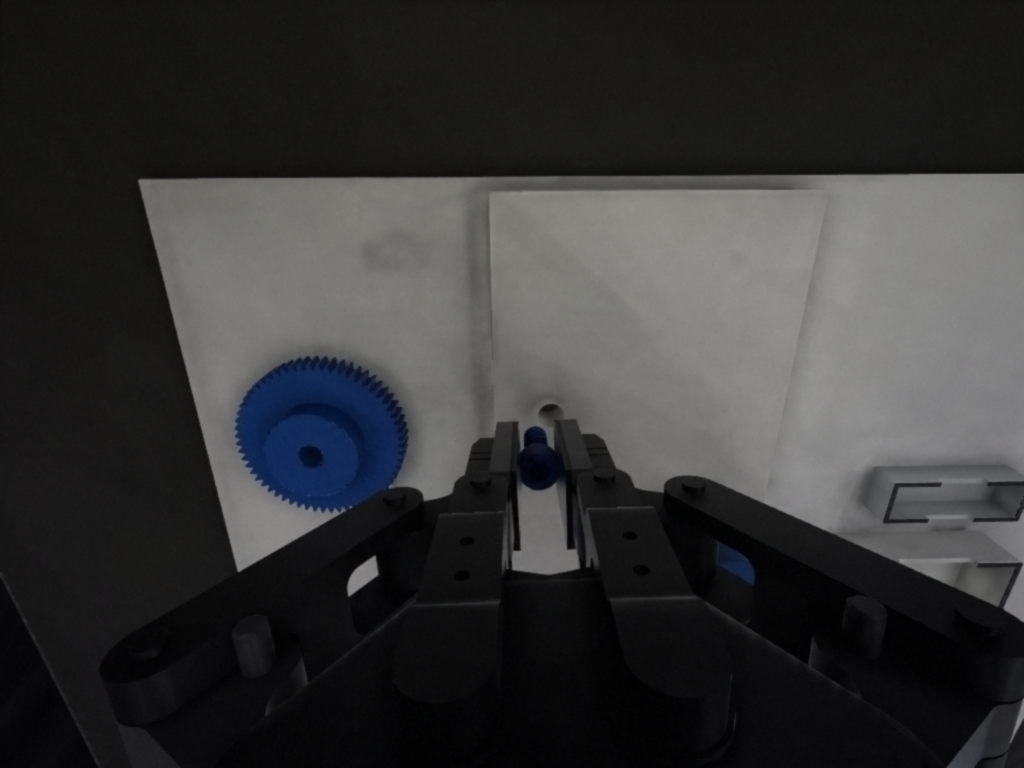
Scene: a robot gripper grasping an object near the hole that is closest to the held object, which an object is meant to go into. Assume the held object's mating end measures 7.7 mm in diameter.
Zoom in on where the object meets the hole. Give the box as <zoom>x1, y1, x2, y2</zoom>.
<zoom>480, 370, 620, 510</zoom>
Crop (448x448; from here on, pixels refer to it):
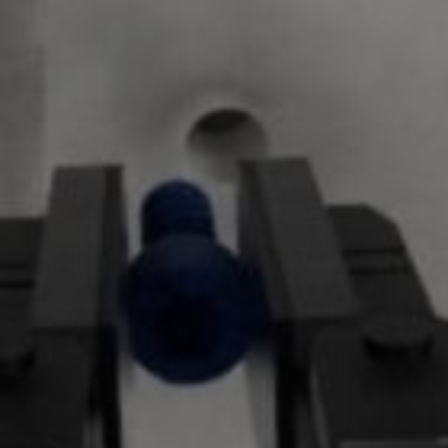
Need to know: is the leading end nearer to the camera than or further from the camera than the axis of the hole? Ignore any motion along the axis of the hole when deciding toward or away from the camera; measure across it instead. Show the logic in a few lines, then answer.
Leading end at (175, 213), hole at (226, 147)
Gap along the axis ≈ 10.0 mm
Pushed straight in, it lands at (170, 171)
Its miss has a component of 15.2 px further from the camera
Scale that way ≈ 8.08 px/mm
Offset = 15.2 / 8.08 = 1.9 mm
=> Further
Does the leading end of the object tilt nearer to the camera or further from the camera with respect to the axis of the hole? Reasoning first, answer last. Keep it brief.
Leading end at (175, 213)
20 mm back along its center line: (185, 296)
If it were straight, that would be at (188, 311)
The difference has a component of 15.1 px nearer to the camera
At about 9.16 px/mm, that's 15.1 / 9.16 = 1.6 mm
Its tail end leans asin(1.6 / 20) = 5° that way, so its leading end points further from the camera
=> Further
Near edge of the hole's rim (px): (220, 110)
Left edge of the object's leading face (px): (139, 219)
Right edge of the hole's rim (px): (266, 141)
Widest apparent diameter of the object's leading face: 74 px
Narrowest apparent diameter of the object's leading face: 68 px
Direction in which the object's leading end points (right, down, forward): [-0.01, -0.30, 0.96]
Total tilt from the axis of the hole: 5°
